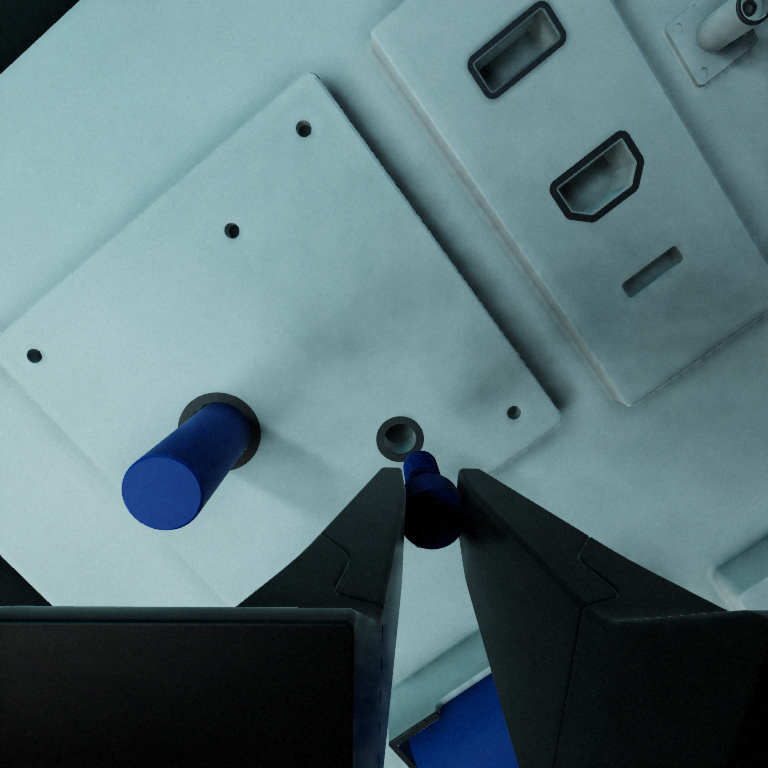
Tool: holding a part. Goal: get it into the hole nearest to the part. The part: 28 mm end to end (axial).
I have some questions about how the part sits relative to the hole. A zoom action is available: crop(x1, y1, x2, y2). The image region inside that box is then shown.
crop(340, 400, 480, 540)
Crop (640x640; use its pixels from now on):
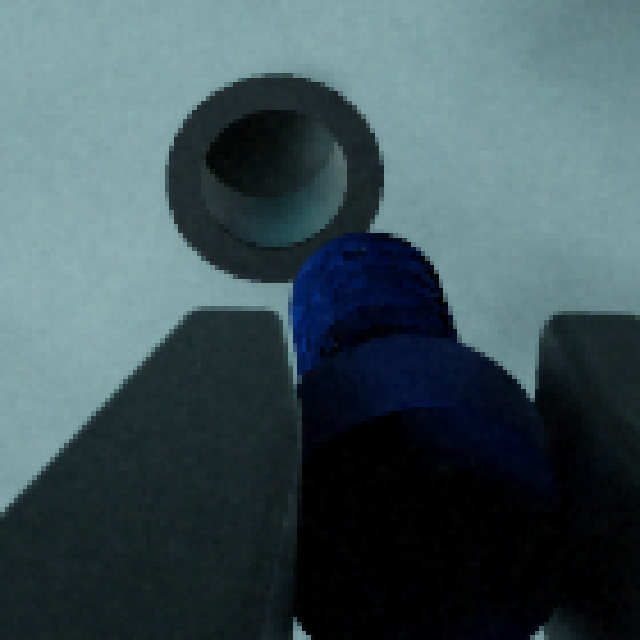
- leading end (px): [364, 300]
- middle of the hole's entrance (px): [274, 180]
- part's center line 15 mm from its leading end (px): [393, 416]
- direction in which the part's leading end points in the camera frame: [-0.02, -0.21, 0.98]
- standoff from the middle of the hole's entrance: 18.2 mm
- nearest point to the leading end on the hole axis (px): [292, 287]
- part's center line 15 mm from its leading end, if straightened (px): [392, 415]
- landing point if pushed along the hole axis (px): [338, 191]

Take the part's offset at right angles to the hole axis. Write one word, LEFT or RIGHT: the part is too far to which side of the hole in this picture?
RIGHT

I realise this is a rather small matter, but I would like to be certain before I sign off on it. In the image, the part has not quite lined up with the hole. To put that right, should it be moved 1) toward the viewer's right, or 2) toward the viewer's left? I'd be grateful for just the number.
2

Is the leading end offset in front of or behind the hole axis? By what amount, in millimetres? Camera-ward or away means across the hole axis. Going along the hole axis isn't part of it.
1.5 mm behind

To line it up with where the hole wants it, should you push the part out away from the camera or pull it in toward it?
Pull in
